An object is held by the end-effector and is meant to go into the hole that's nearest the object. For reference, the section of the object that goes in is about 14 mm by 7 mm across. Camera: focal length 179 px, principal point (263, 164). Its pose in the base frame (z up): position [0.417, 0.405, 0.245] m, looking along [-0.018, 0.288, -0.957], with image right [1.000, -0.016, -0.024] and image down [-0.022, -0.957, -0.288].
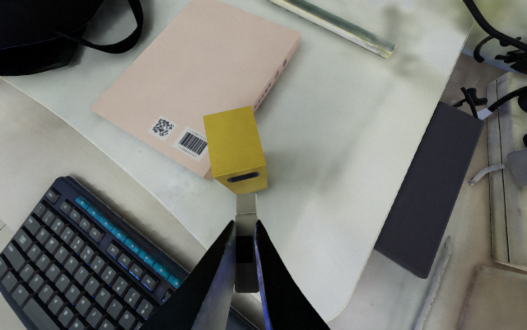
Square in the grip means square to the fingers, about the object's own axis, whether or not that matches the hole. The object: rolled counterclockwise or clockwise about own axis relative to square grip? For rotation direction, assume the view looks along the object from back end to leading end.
Counterclockwise
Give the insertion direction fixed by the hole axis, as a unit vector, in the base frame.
[-0.22, 0.98, 0.00]
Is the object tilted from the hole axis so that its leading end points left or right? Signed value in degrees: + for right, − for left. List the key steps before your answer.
Leading end at (246, 194)
50 mm back along its center line: (247, 287)
If it were straight, that would be at (265, 283)
The difference has a component of 17.8 px left
At about 1.88 px/mm, that's 17.8 / 1.88 = 9.5 mm
Its back end leans asin(9.5 / 50) = 11° that way, so its leading end points right
Answer: 11
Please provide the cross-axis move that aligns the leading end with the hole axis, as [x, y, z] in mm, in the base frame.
[-0.2, 0.0, -5.1]
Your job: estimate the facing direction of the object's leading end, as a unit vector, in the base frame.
[-0.03, 1.00, -0.04]
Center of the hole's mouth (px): (243, 177)
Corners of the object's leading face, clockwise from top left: (236, 194), (255, 192), (256, 193), (238, 195)
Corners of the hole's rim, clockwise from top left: (227, 178), (257, 171), (258, 176), (231, 182)
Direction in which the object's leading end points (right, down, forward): [-0.04, -0.94, 0.33]
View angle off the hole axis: 76°
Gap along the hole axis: 12.1 mm
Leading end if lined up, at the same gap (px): (247, 195)
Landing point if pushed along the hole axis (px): (242, 175)
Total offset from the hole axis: 5.1 mm
